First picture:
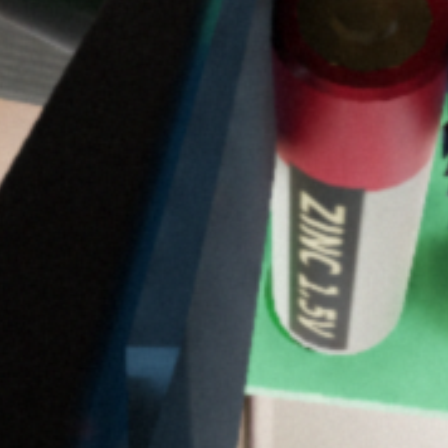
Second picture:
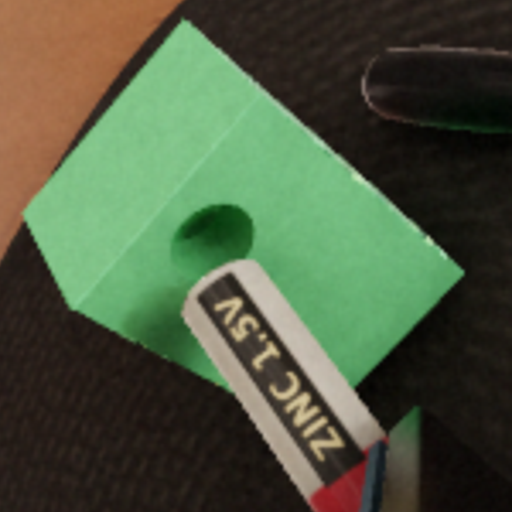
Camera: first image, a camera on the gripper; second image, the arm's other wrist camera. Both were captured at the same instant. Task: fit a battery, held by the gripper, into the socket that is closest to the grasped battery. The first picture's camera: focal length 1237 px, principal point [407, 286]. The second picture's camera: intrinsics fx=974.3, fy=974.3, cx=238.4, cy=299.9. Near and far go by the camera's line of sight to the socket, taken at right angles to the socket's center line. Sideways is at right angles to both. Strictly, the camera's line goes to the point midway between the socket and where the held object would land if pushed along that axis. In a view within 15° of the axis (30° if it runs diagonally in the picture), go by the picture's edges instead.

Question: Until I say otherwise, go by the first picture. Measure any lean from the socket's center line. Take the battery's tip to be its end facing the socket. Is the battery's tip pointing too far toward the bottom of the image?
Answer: Yes
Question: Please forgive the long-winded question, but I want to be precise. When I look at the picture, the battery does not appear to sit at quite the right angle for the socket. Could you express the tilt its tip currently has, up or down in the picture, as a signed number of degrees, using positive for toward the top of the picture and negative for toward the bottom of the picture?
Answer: -17.3°
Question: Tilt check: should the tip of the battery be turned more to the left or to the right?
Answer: right
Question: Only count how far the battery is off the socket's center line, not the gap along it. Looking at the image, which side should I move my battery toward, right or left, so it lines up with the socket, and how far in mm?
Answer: Left, 2.5 mm
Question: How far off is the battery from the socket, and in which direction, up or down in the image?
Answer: 2.4 mm down
